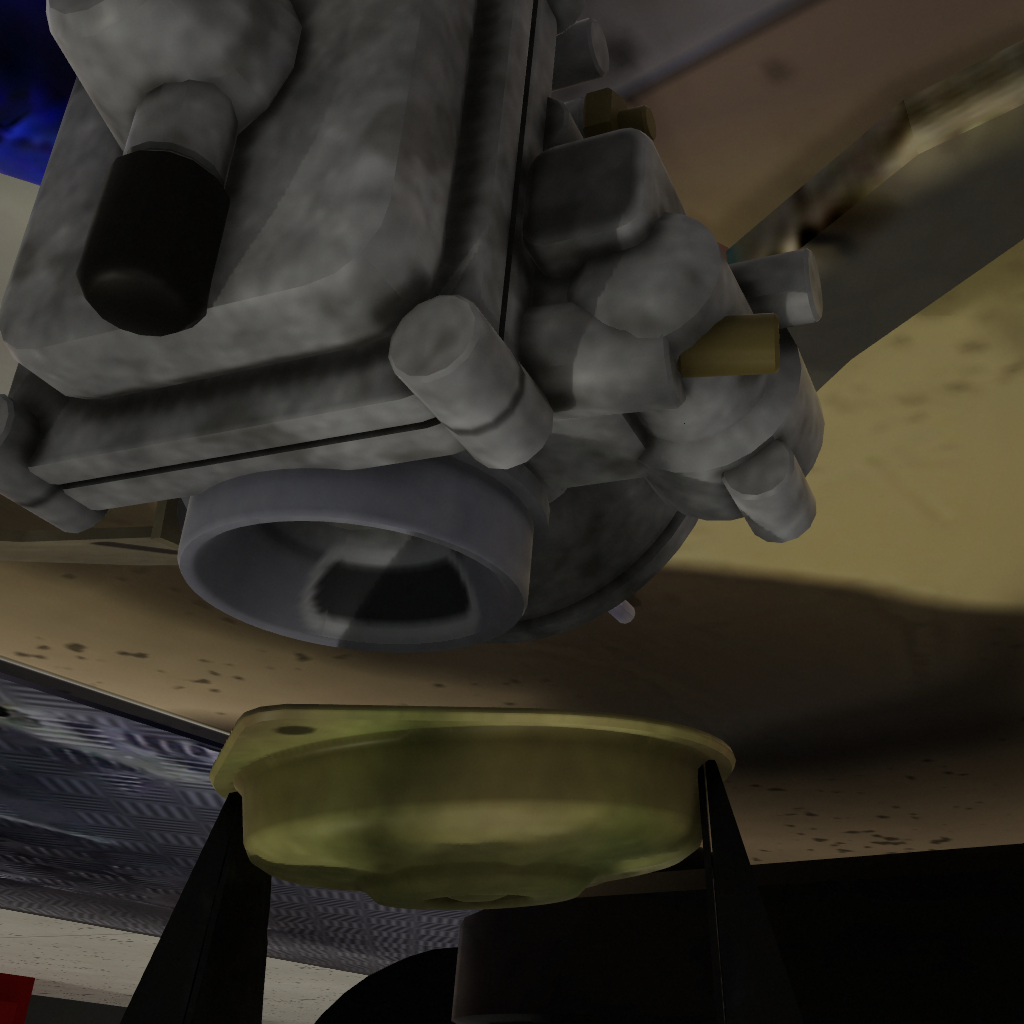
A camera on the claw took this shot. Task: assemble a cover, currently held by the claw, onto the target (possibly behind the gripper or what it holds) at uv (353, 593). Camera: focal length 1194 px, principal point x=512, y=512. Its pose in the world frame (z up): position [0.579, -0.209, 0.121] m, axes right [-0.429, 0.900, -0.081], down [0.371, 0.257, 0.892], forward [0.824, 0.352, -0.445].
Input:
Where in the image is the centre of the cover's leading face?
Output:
x=474, y=774
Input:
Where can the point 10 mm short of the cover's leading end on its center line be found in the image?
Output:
x=477, y=876
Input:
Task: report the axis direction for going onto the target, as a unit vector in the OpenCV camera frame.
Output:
[0.08, -0.89, 0.44]
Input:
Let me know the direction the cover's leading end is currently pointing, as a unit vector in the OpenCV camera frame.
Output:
[-0.04, -0.91, 0.41]
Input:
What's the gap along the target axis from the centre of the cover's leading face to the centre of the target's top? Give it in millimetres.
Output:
13.7 mm
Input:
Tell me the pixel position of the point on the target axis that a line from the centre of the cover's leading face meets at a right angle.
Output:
x=332, y=729
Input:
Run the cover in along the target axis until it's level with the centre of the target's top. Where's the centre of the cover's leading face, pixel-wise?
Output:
x=486, y=647
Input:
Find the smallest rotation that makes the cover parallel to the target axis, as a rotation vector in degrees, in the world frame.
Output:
[7, 1, 0]
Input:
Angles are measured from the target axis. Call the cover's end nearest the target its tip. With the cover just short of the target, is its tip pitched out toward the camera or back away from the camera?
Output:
Out toward the camera
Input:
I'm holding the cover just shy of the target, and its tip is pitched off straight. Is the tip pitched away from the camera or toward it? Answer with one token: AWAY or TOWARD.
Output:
TOWARD
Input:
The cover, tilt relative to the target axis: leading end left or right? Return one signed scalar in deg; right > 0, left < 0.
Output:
-7
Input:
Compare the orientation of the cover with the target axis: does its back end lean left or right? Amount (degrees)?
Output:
Right, 7°
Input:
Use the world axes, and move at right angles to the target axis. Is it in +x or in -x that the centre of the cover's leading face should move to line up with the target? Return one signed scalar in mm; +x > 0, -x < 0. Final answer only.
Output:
-5.9
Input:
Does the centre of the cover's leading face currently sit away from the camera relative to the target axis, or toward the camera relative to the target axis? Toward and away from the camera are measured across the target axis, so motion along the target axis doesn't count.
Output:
Away
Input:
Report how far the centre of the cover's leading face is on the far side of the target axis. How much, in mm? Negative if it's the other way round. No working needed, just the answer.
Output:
11.2
